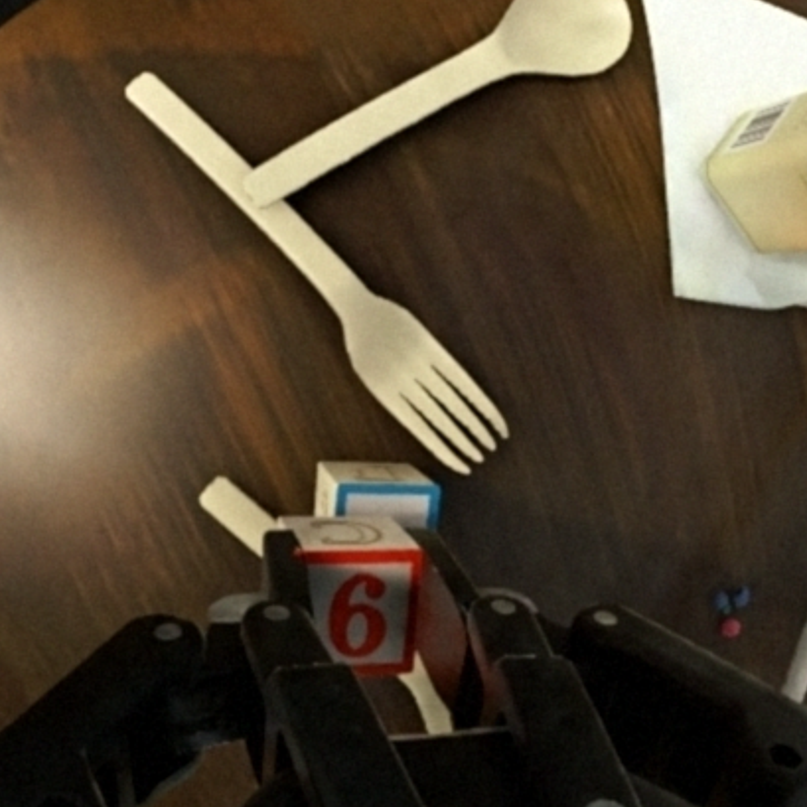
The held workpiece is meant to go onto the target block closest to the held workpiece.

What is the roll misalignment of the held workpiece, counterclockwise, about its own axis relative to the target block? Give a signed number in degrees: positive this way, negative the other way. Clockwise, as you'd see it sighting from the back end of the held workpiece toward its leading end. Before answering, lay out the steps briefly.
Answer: Across its leading end, its midline runs from [276, 572] to [386, 571]
Matched to the target block, that would run from [276, 571] to [386, 572]
So it's rolled about 1° counterclockwise
Answer: 1

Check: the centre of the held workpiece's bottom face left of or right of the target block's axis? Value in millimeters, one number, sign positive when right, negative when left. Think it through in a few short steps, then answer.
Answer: Leading end at [332, 572], target block at [384, 535]
Gap along the axis ≈ 11.6 mm
Pushed straight on, it lands at [325, 558]
Its miss has a component of 58.2 px left
Scale that way ≈ 3.64 px/mm
Offset = 58.2 / 3.64 = 16.0 mm
Answer: -16.0

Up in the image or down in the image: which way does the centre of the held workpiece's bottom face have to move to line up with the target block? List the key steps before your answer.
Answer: Leading end at [332, 572], target block at [384, 535]
Gap along the axis ≈ 11.6 mm
Pushed straight on, it lands at [325, 558]
Its miss has a component of 22.2 px down in the image
Scale that way ≈ 3.58 px/mm
Offset = 22.2 / 3.58 = 6.2 mm
Answer: Up

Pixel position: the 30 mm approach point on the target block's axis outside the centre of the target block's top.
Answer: [413, 570]

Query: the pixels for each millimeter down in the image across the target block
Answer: 3.6

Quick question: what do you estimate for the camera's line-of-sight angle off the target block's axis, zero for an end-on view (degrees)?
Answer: 21°

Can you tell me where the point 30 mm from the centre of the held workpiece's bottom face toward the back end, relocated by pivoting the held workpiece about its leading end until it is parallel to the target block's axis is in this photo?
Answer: [353, 615]

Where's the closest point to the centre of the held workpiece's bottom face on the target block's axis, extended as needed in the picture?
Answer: [394, 548]
